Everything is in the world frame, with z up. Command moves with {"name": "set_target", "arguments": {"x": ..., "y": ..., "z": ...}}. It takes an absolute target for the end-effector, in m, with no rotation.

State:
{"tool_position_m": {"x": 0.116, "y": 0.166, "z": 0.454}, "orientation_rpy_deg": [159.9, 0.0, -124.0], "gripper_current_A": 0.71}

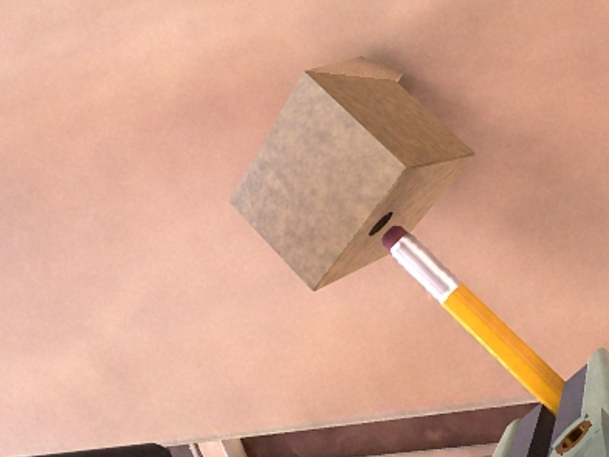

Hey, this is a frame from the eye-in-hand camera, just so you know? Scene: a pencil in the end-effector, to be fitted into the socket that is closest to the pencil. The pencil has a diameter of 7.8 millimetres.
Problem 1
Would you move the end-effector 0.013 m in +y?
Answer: {"name": "set_target", "arguments": {"x": 0.116, "y": 0.179, "z": 0.454}}
